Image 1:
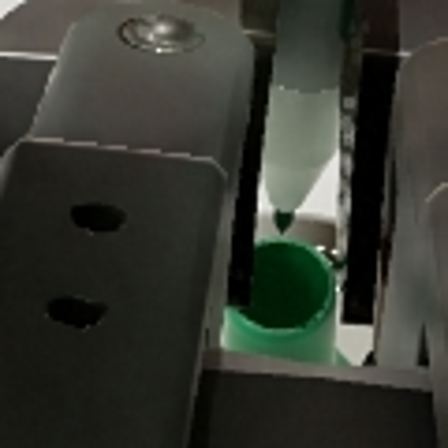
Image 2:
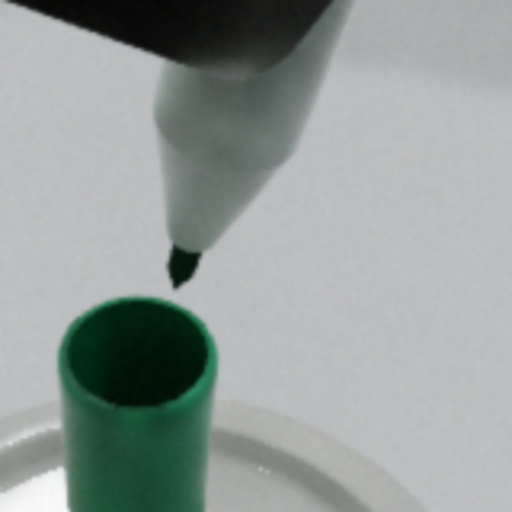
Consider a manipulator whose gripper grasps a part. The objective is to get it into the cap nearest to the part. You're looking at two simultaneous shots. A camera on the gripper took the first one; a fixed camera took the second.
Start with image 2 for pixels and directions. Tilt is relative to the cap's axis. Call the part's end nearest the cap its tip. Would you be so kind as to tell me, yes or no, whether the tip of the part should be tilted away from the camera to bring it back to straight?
No

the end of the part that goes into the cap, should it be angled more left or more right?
right

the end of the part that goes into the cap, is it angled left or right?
left

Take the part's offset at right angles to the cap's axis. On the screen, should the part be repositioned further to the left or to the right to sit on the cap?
It should be repositioned further to the left.

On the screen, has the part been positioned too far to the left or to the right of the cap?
It has been positioned too far to the right.

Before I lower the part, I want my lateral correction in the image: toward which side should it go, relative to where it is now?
The left.
